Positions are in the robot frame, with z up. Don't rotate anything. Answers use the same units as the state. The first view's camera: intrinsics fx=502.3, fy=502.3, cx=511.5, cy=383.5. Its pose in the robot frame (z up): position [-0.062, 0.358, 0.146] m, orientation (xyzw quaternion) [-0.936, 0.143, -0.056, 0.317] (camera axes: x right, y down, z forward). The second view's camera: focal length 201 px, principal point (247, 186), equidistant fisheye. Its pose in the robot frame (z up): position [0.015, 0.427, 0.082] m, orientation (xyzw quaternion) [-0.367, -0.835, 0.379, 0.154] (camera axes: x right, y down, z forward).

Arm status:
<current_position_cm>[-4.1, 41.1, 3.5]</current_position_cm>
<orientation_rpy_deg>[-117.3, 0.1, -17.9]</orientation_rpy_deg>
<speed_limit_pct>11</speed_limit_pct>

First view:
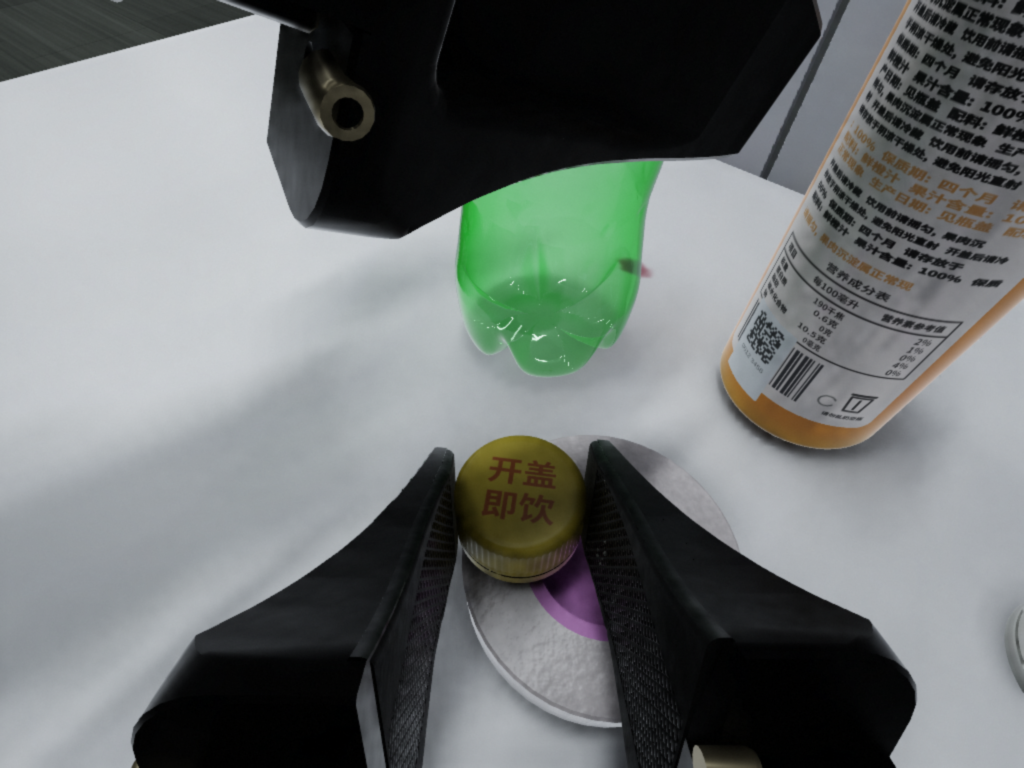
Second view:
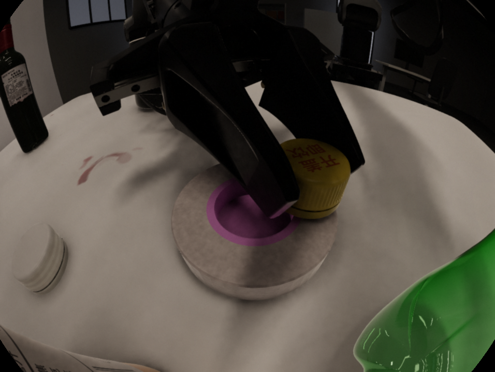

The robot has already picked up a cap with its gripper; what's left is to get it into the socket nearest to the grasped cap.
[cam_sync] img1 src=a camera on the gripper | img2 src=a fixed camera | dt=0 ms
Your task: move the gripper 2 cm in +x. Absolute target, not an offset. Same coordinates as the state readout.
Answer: [-2.1, 41.1, 3.5]

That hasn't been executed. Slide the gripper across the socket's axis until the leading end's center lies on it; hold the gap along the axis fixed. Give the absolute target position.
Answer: [-2.4, 39.8, 3.5]
